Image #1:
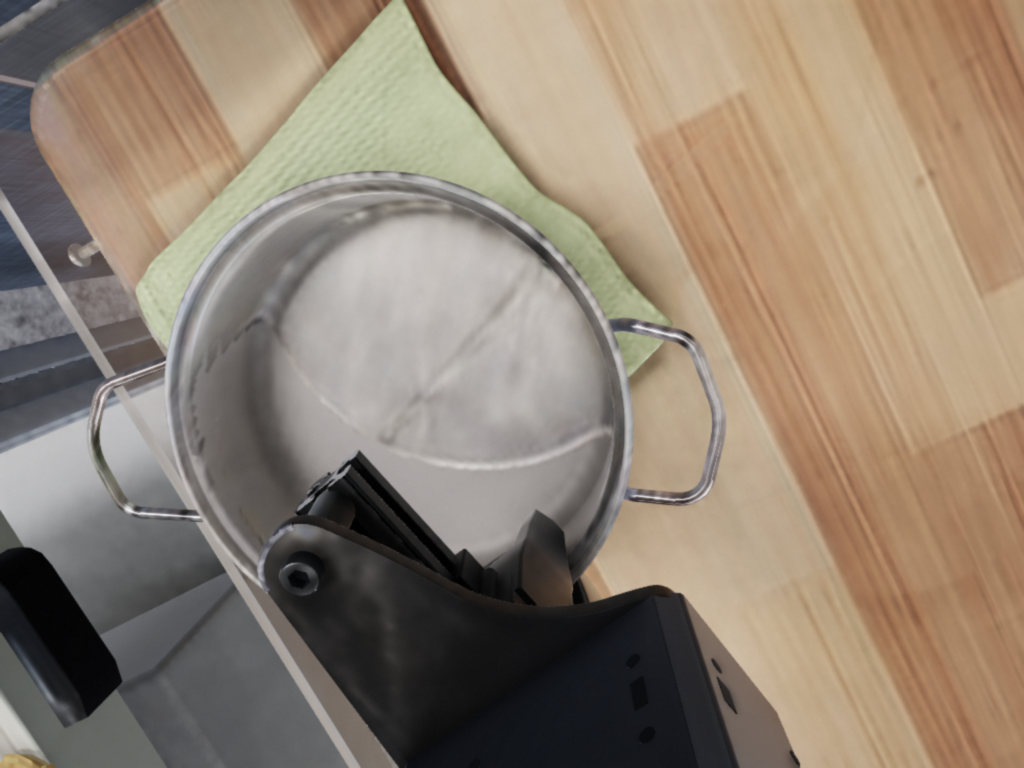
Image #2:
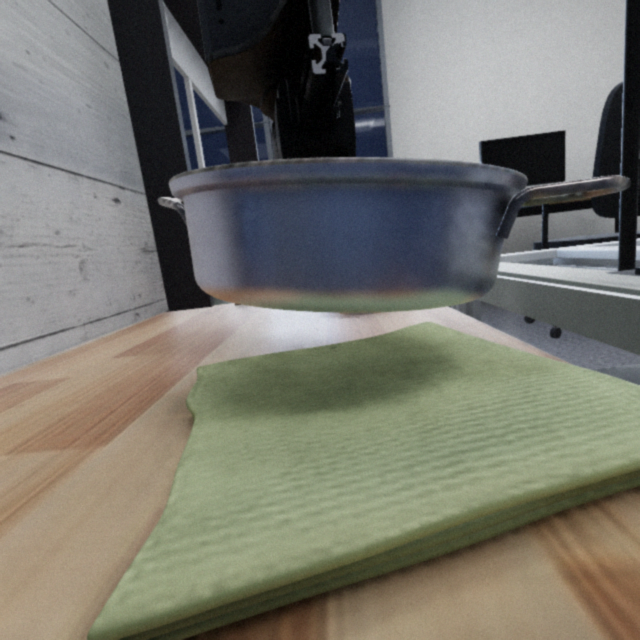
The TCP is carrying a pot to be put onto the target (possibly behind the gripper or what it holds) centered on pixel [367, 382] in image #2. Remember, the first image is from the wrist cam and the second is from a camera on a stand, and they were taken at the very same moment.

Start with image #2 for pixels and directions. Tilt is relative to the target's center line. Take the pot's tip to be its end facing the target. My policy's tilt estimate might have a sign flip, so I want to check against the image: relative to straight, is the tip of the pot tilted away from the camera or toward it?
The tip is tilted away from the camera.
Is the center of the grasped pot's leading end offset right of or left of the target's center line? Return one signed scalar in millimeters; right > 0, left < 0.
-4.6
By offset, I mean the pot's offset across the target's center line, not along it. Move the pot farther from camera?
No
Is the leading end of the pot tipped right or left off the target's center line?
left
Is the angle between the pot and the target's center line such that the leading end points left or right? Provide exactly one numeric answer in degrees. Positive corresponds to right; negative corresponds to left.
-7
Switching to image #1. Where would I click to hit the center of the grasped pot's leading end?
(430, 390)
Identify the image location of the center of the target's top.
(400, 312)
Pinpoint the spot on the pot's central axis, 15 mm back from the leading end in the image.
(409, 406)
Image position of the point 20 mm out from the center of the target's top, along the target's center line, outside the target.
(381, 322)
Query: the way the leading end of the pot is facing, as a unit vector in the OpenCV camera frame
[0.21, -0.22, 0.95]
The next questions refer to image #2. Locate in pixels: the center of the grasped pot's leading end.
(342, 287)
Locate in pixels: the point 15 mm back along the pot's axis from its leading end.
(342, 239)
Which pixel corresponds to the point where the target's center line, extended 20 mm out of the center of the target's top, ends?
(360, 311)
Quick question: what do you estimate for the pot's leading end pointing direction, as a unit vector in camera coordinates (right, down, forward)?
[0.00, 0.97, 0.22]
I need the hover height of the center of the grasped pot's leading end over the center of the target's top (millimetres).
25.2 mm
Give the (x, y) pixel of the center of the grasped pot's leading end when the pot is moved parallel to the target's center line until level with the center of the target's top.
(350, 363)
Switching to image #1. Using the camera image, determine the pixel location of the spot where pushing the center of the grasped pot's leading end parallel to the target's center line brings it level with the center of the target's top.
(447, 369)
